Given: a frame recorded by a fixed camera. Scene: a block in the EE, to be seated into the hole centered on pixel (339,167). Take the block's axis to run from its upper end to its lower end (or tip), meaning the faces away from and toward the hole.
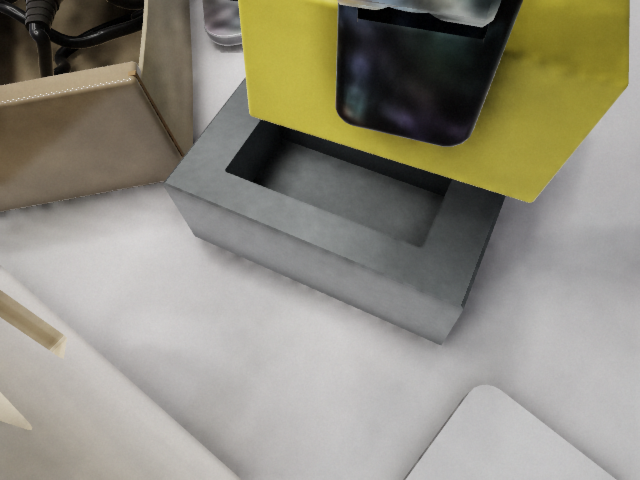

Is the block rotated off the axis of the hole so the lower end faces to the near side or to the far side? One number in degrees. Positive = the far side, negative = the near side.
-1.8
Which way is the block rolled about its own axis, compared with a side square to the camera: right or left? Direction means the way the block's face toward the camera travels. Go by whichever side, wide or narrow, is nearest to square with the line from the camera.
left
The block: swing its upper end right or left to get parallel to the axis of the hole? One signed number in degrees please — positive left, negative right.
6.8
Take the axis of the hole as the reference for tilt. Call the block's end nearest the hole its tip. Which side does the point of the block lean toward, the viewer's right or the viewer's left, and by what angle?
The viewer's left, 6.8°
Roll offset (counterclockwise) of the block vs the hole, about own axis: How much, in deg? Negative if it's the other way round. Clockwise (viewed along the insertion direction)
7.0
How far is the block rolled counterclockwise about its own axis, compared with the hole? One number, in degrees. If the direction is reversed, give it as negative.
7.0
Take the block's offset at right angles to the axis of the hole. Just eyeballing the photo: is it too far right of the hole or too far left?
It's too far right.
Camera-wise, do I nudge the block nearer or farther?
farther
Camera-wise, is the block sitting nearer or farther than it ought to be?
nearer
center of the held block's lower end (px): (402, 111)
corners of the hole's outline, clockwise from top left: (273, 101), (459, 163), (421, 248), (223, 171)
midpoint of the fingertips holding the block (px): (429, 60)
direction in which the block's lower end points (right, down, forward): [-0.06, 0.49, 0.87]
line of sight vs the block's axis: 46.9°
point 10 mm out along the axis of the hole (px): (339, 143)
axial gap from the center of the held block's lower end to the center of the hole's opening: 3.1 cm
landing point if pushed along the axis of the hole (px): (391, 194)
